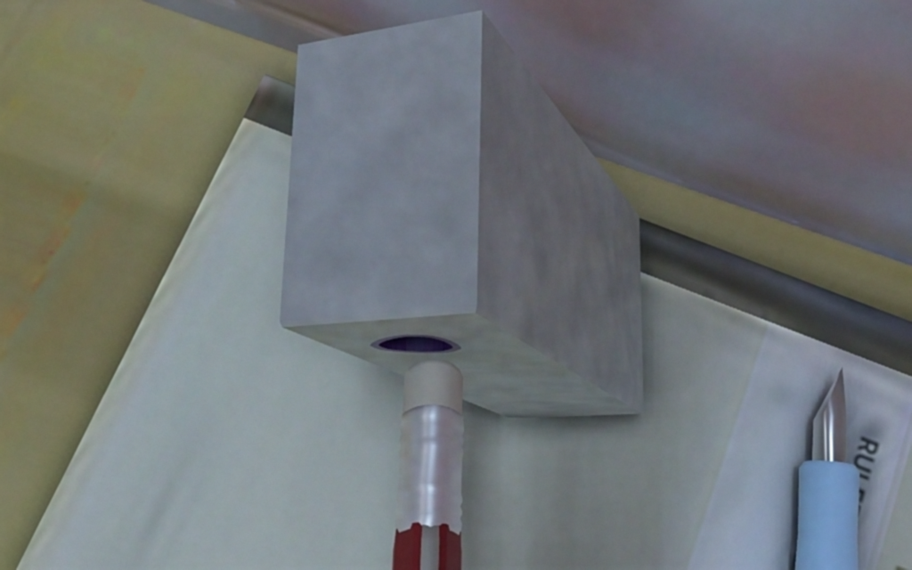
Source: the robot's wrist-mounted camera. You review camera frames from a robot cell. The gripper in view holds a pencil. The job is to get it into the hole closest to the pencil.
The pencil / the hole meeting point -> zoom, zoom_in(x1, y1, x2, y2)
zoom_in(300, 260, 600, 560)
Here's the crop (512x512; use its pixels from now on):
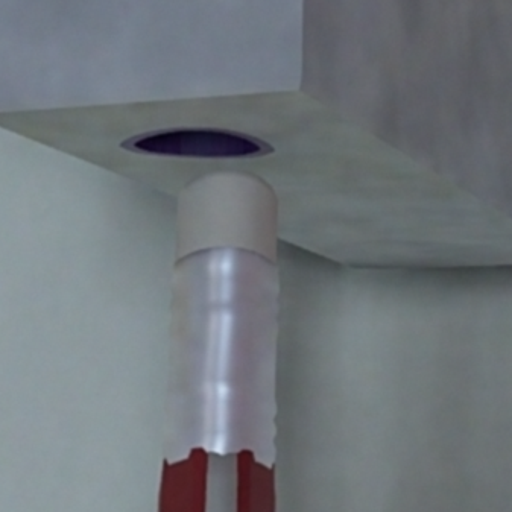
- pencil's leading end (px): [228, 184]
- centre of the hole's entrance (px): [198, 144]
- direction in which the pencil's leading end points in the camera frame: [0.02, -0.89, 0.45]
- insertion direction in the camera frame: [0.02, -0.97, 0.26]
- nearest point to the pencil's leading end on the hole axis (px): [196, 183]
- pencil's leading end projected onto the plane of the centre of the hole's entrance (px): [230, 145]
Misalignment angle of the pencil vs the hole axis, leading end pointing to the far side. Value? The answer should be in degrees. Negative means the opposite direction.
12
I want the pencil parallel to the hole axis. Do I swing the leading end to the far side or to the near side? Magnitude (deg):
near side, 12 degrees
